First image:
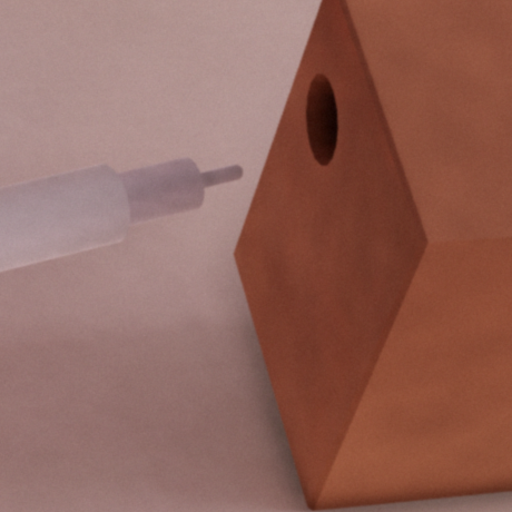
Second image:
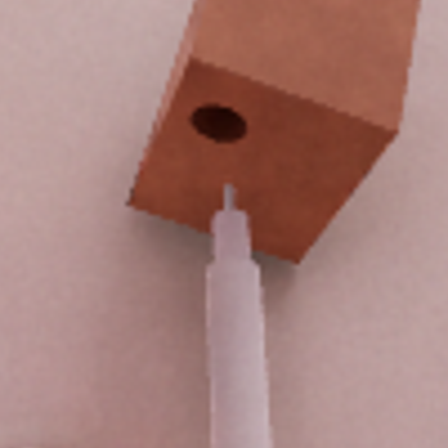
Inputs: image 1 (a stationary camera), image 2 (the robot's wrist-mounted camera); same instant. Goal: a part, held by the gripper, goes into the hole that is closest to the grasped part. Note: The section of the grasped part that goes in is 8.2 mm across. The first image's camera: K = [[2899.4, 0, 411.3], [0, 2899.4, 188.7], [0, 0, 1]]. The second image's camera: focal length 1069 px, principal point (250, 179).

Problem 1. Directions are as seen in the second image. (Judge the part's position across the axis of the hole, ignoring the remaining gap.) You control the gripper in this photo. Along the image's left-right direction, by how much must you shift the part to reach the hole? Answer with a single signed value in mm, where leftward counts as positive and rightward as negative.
+4.2 mm
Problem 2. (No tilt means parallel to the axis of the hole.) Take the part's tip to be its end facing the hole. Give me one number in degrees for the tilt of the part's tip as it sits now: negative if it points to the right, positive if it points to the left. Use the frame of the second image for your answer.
+14.8°
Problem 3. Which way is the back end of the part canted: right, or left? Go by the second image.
It's canted right.
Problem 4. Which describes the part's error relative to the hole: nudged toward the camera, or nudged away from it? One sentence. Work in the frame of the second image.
It's nudged away from the camera.
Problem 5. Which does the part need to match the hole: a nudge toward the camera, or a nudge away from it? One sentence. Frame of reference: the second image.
It needs a nudge toward the camera.
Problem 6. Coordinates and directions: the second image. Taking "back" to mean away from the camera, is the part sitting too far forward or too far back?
too far back
